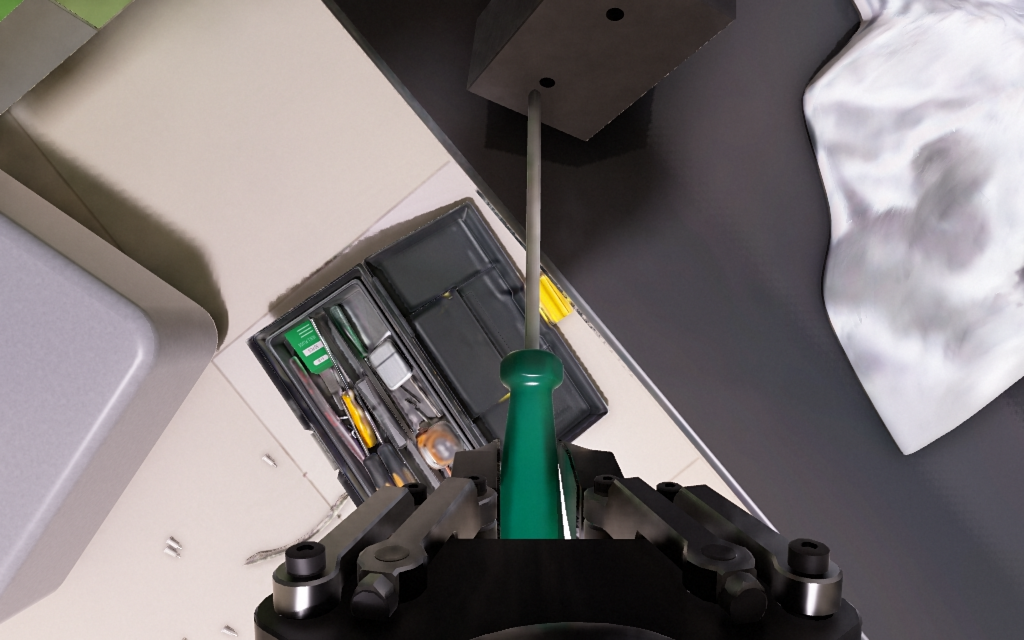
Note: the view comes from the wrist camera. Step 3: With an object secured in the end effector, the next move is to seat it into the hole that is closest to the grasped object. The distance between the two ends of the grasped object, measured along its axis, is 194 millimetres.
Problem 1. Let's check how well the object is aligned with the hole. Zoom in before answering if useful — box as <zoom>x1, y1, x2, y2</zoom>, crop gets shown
<zoom>460, 50, 610, 200</zoom>
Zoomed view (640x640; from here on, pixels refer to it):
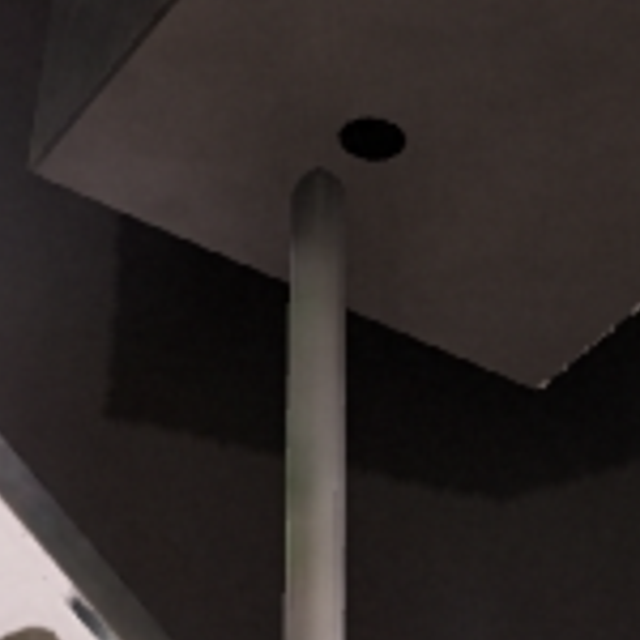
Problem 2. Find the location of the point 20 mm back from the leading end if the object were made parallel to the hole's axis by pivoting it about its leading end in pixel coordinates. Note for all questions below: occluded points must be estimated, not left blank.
(296, 382)
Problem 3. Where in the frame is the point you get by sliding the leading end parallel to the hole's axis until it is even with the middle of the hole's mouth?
(325, 121)
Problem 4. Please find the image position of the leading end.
(319, 179)
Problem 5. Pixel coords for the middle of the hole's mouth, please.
(372, 139)
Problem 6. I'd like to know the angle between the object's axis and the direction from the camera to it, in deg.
53
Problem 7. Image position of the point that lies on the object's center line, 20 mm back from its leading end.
(317, 386)
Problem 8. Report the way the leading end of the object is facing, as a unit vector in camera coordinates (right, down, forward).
[0.02, -0.94, 0.34]
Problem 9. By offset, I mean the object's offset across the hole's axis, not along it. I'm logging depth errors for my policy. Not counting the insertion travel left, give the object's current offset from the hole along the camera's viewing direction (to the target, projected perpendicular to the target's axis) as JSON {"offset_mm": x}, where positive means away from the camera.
{"offset_mm": -2}
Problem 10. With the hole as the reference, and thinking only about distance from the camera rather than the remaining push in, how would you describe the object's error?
Closer to the camera than the target
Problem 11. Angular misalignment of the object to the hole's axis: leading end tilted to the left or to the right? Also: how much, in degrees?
5 degrees left
